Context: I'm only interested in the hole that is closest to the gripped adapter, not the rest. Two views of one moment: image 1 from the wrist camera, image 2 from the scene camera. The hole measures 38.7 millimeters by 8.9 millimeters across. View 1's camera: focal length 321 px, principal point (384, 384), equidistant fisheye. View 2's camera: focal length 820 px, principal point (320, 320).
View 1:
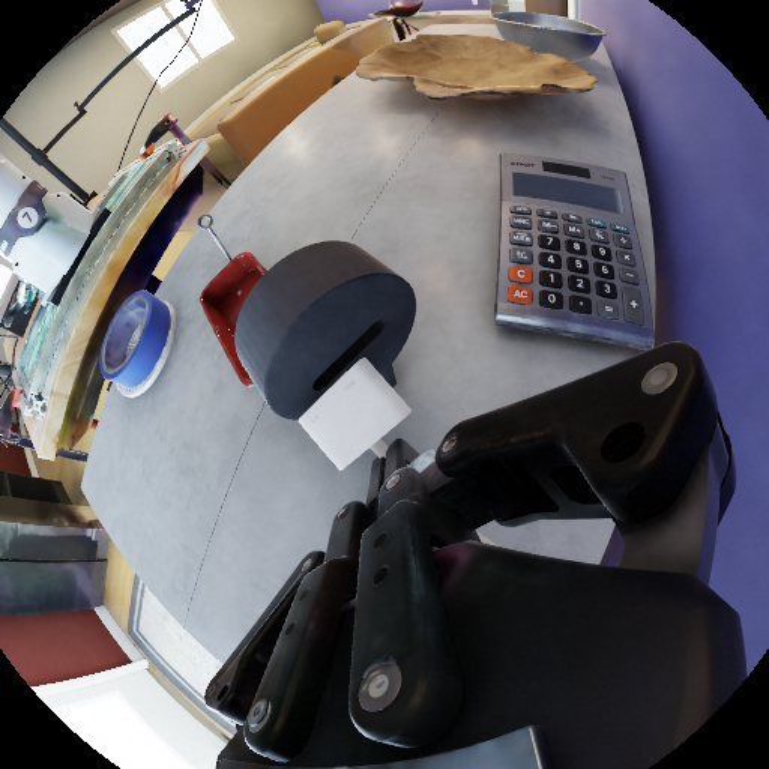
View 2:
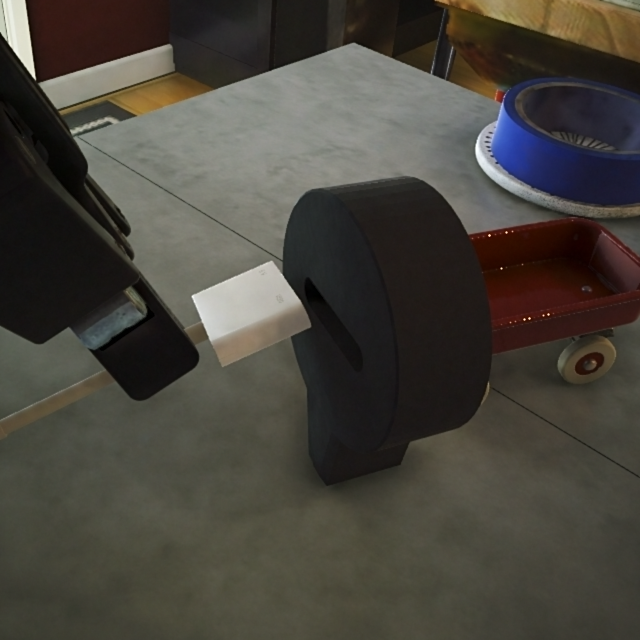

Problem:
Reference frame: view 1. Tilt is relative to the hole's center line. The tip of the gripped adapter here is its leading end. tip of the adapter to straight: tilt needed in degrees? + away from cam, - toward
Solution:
+19°

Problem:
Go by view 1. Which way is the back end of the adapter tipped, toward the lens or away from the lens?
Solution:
Away from the lens

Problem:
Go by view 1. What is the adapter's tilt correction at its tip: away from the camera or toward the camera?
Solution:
The tip needs 19° away from the camera.

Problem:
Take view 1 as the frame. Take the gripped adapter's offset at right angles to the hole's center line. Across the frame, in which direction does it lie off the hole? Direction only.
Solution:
left

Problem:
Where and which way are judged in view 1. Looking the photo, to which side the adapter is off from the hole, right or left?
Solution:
Left
